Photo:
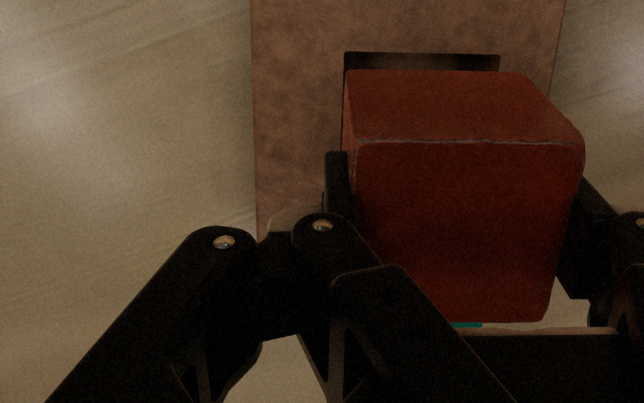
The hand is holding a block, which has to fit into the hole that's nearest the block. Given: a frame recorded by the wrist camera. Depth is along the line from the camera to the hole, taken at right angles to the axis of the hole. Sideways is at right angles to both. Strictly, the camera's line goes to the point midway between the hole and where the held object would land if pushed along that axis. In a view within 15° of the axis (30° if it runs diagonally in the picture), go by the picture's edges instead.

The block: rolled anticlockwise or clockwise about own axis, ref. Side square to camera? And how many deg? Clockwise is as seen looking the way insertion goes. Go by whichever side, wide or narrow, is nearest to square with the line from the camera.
clockwise, 24 degrees
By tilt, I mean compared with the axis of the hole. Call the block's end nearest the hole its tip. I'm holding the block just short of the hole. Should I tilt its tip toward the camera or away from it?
Away from the camera.
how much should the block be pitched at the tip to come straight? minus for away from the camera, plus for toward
-4°
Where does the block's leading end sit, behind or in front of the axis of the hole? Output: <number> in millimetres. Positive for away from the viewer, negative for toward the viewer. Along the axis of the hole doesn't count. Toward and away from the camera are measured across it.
-2.7
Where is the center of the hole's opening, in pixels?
(415, 127)
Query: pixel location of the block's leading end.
(425, 150)
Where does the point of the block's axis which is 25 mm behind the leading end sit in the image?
(439, 189)
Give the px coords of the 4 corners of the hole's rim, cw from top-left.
(343, 51), (501, 54), (480, 195), (338, 192)
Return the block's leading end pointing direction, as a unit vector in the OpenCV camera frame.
[-0.01, -0.49, 0.87]
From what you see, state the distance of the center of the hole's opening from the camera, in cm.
21.7 cm
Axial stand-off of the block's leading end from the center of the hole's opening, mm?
29.4 mm
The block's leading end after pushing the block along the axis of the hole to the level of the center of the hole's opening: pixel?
(413, 120)
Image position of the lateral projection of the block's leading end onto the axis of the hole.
(427, 158)
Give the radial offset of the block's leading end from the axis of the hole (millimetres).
2.7 mm
